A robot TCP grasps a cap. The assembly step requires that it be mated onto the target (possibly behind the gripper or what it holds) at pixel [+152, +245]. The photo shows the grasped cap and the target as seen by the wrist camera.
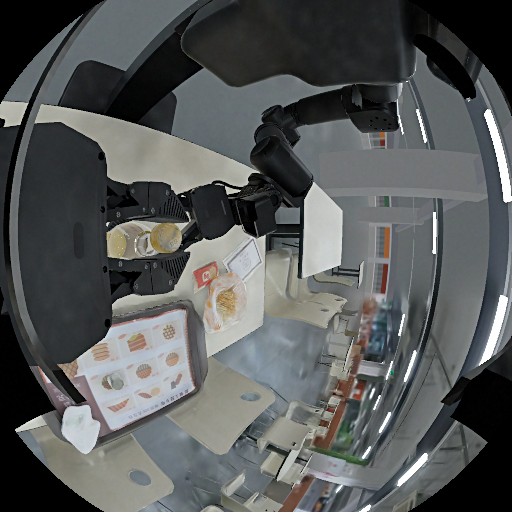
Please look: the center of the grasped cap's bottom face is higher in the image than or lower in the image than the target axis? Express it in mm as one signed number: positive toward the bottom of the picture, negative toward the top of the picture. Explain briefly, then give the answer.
Leading end at [161, 238], target at [152, 245]
Gap along the axis ≈ 12.2 mm
Pushed straight on, it lands at [156, 238]
Its miss has a component of 6.6 px toward the top of the picture
Scale that way ≈ 0.93 px/mm
Offset = 6.6 / 0.93 = 7.1 mm
Final answer: -7.1

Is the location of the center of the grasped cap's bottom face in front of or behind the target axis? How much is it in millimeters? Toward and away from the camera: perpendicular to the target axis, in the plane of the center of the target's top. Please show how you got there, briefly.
Leading end at [161, 238], target at [152, 245]
Gap along the axis ≈ 12.2 mm
Pushed straight on, it lands at [156, 238]
Its miss has a component of 4.3 px away from the viewer
Scale that way ≈ 0.78 px/mm
Offset = 4.3 / 0.78 = 5.5 mm
Final answer: behind, 5.5 mm
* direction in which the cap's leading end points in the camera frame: [-0.85, -0.04, 0.52]
